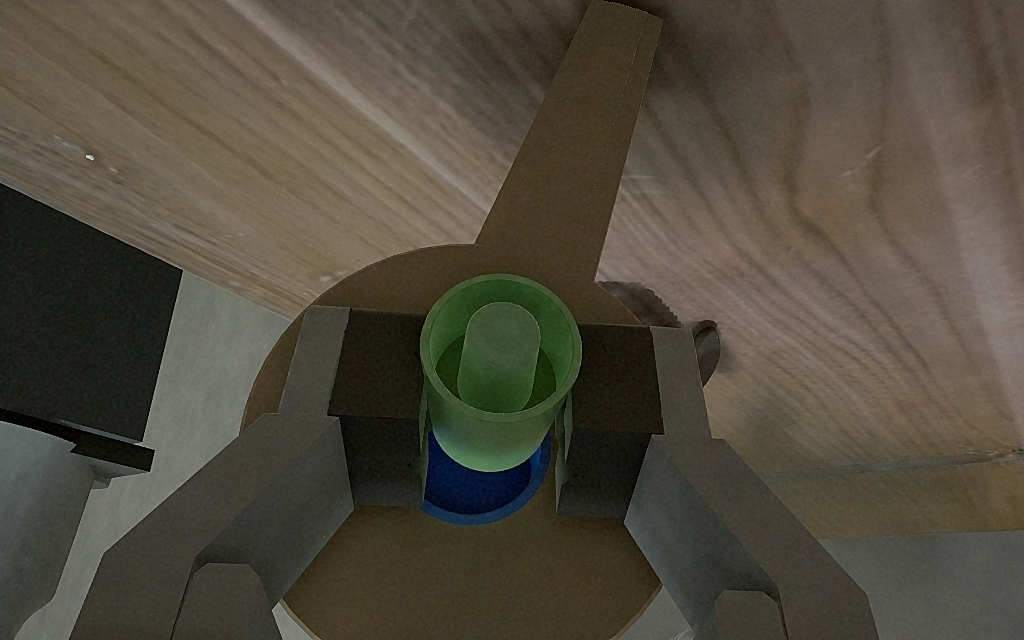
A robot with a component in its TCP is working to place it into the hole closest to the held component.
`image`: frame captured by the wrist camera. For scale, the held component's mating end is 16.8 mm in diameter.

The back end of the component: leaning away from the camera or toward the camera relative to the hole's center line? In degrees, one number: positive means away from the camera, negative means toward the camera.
1
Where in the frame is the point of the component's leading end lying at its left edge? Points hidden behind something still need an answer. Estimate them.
(430, 407)
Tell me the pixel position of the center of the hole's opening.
(470, 443)
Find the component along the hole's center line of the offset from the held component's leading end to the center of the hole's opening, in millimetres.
9 mm
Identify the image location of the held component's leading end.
(489, 414)
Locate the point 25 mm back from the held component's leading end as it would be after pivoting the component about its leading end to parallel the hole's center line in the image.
(499, 343)
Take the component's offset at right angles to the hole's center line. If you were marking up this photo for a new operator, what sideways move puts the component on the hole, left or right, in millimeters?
Left, 2 mm
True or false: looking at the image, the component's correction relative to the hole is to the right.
False
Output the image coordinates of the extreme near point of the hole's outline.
(462, 514)
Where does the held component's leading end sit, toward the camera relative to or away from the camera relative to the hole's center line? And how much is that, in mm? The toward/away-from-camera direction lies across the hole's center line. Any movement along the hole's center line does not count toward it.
Away, 2 mm
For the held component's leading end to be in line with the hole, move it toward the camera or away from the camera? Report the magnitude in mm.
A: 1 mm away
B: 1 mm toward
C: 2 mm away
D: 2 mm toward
D
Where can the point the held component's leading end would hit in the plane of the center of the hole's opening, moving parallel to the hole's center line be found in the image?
(486, 433)
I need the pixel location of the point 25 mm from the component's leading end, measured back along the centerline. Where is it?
(502, 340)
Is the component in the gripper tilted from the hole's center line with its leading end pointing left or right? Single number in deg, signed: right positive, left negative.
-1
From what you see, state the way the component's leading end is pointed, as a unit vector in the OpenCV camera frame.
[-0.08, 0.42, 0.91]
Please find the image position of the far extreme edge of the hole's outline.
(477, 376)
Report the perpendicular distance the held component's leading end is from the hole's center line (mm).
3 mm
